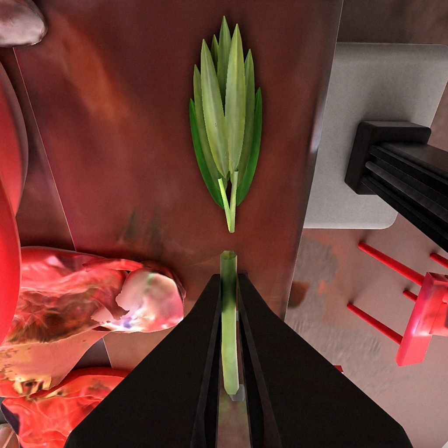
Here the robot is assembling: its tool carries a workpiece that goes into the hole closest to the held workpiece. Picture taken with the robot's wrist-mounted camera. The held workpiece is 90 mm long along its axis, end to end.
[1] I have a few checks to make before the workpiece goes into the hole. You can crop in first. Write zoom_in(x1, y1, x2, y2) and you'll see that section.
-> zoom_in(180, 348, 280, 448)
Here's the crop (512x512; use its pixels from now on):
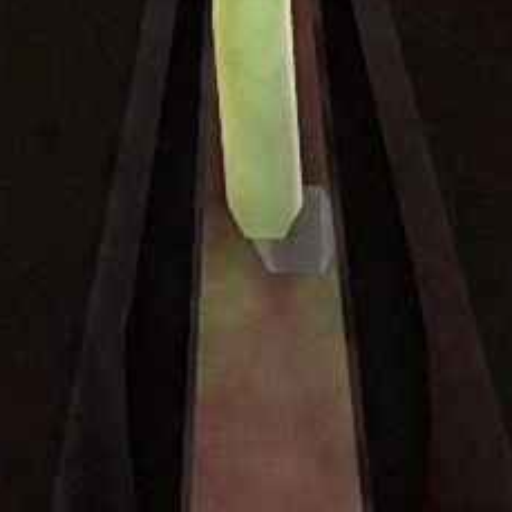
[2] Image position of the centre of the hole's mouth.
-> (296, 228)
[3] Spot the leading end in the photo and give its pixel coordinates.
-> (264, 204)
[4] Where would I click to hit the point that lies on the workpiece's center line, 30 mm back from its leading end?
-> (260, 30)
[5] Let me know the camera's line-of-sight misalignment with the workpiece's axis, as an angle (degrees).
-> 28.2 deg
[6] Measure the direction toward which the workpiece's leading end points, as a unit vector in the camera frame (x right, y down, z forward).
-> [0.03, 0.86, 0.51]
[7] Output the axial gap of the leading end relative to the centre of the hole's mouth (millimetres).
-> 7.6 mm
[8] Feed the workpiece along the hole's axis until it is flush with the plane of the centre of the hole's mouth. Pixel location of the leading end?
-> (266, 243)
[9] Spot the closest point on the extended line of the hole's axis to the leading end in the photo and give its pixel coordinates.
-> (295, 188)
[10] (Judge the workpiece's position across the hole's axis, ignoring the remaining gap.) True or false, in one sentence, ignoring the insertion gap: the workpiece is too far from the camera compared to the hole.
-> False, it is not too far from the camera.
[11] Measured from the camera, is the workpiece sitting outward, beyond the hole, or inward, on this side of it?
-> Inward
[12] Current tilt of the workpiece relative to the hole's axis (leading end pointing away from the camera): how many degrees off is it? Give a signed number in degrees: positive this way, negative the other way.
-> 0.8
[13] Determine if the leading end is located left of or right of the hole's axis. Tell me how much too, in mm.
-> Left, 3.3 mm
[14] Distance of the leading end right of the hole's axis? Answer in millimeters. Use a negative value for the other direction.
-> -3.3
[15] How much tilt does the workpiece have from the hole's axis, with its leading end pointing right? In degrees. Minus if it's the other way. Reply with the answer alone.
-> -0.4
